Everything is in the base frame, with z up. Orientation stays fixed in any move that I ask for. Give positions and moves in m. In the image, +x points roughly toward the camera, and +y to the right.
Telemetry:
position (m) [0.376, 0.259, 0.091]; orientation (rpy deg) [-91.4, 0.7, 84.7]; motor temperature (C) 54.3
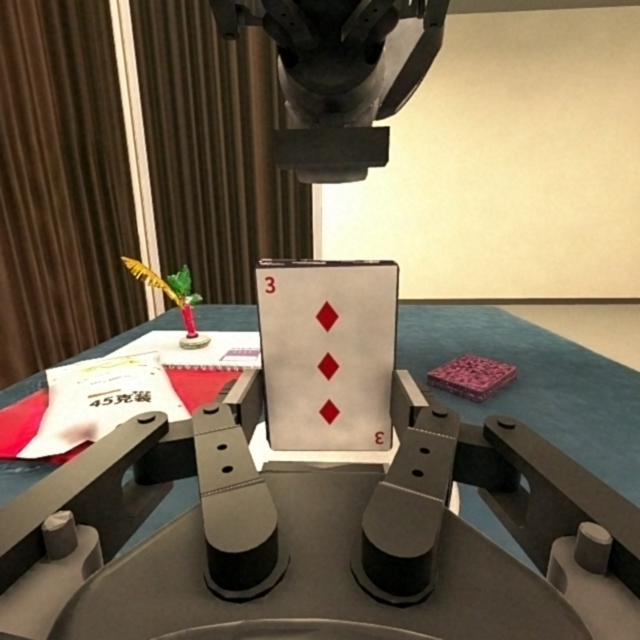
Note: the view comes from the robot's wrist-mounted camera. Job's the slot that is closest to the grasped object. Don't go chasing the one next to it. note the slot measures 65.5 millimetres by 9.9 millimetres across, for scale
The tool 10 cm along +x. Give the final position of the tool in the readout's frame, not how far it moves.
[0.476, 0.259, 0.091]
